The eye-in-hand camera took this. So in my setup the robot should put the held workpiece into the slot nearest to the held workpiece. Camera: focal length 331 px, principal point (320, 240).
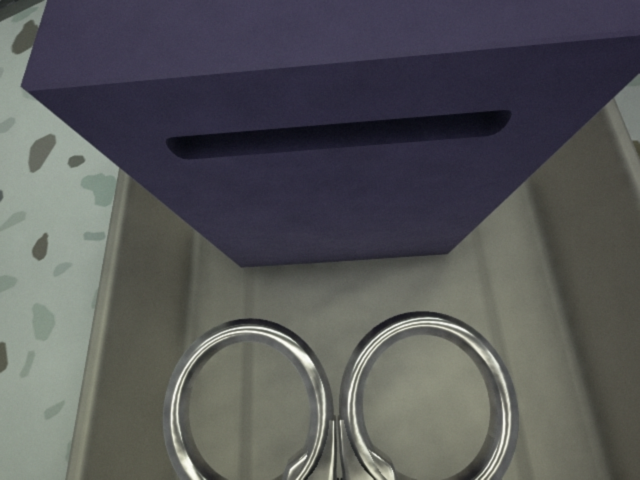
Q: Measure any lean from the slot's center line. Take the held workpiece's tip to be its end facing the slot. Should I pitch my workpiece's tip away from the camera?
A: Yes.

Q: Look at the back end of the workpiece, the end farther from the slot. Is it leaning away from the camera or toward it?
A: Away

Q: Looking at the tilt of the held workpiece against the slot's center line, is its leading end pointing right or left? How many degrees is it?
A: right, 1°

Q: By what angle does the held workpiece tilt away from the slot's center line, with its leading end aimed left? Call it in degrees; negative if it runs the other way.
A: -1

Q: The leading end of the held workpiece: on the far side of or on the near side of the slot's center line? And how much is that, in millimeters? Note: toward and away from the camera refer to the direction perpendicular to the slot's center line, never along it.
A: far side, 7.9 mm

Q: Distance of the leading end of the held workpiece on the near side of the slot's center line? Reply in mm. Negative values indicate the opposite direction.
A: -7.9
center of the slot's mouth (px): (334, 136)
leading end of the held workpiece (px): (332, 314)
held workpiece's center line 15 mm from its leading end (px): (336, 413)
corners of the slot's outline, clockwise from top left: (159, 138), (517, 108), (498, 135), (179, 160)
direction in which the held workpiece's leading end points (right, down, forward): [-0.04, -0.98, 0.22]
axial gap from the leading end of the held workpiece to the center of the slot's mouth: 28.9 mm
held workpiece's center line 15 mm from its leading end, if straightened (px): (338, 415)
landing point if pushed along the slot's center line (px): (323, 162)
